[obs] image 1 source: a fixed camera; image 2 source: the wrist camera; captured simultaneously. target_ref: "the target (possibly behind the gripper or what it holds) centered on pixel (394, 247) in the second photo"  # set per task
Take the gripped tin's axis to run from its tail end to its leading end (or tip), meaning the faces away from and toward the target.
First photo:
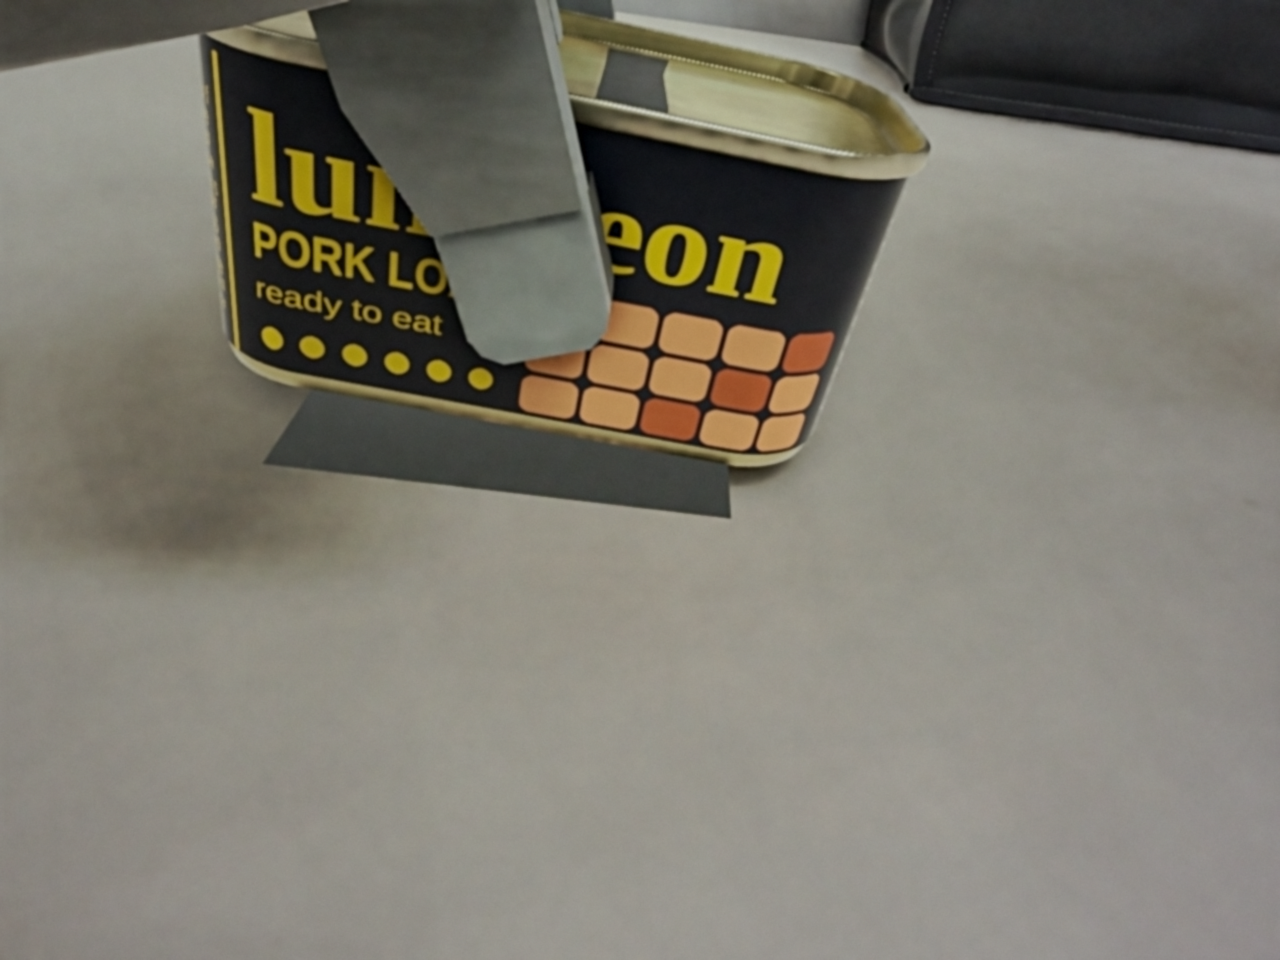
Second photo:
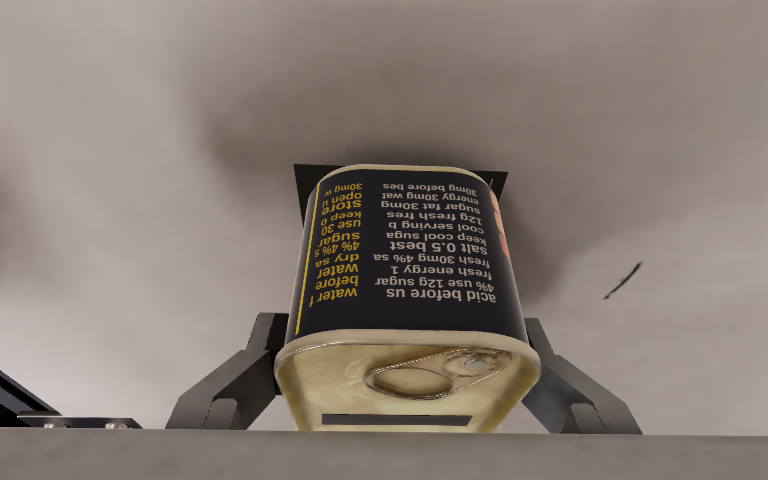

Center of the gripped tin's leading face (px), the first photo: (534, 357)
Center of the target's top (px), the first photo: (527, 393)
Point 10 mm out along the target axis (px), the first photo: (530, 342)
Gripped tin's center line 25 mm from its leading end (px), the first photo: (554, 218)
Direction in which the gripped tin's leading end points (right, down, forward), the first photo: [-0.19, 0.81, 0.56]
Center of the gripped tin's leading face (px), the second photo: (395, 265)
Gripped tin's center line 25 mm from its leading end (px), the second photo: (396, 334)
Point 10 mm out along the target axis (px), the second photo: (394, 271)
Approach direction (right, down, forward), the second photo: [0.00, -0.76, 0.65]
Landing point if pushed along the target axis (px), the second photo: (395, 249)
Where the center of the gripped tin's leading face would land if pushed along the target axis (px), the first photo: (531, 393)

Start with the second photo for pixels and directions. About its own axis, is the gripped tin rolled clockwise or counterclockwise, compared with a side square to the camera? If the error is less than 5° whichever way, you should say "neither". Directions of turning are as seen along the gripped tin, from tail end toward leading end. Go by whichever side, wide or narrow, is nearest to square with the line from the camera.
neither

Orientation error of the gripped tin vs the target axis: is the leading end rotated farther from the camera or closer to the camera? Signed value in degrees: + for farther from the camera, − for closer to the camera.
-4

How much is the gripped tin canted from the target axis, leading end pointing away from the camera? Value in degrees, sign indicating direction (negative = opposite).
-4

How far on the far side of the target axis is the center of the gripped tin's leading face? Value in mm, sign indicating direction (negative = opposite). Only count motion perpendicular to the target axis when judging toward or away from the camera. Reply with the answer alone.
0.7

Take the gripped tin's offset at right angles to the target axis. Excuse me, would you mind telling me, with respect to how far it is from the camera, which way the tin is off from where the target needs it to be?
Too far from the camera
